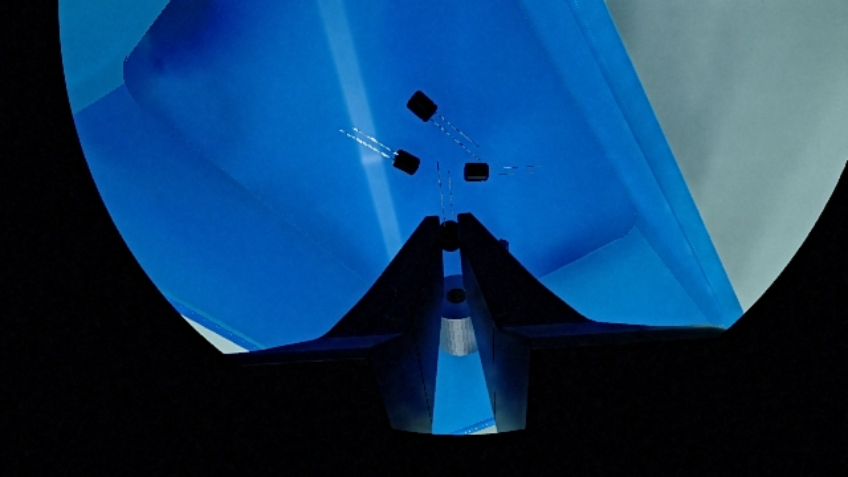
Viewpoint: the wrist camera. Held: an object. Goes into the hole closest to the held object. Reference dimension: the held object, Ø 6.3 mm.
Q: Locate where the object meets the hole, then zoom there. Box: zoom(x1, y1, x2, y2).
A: zoom(360, 150, 550, 340)
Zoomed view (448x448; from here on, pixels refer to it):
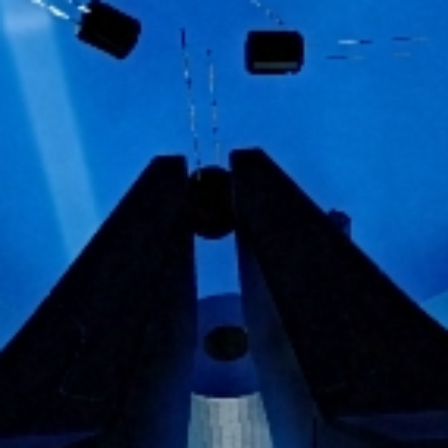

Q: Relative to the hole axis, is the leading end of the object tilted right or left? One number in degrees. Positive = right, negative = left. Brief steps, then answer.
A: Leading end at (214, 226)
20 mm back along its center line: (201, 95)
If it were straight, that would be at (200, 100)
The difference has a component of 1.7 px right
At about 8.47 px/mm, that's 1.7 / 8.47 = 0.2 mm
Its back end leans asin(0.2 / 20) = 1° that way, so its leading end points left
=> -1

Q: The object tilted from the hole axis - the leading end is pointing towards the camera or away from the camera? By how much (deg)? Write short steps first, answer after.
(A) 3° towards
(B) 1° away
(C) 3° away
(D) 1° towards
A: Leading end at (214, 226)
20 mm back along its center line: (201, 95)
If it were straight, that would be at (200, 100)
The difference has a component of 4.2 px away from the camera
At about 4.63 px/mm, that's 4.2 / 4.63 = 0.9 mm
Its back end leans asin(0.9 / 20) = 3° that way, so its leading end points towards the camera
=> A

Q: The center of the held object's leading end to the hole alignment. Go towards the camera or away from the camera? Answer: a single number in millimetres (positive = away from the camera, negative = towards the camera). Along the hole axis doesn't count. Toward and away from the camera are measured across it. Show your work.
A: Leading end at (214, 226), hole at (227, 343)
Gap along the axis ≈ 25.3 mm
Pushed straight in, it lands at (228, 354)
Its miss has a component of 11.1 px towards the camera
Scale that way ≈ 5.04 px/mm
Offset = 11.1 / 5.04 = 2.2 mm
=> 2.2
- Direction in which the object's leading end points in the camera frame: [0.12, 0.79, 0.60]
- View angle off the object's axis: 52°
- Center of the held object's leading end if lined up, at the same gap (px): (212, 215)
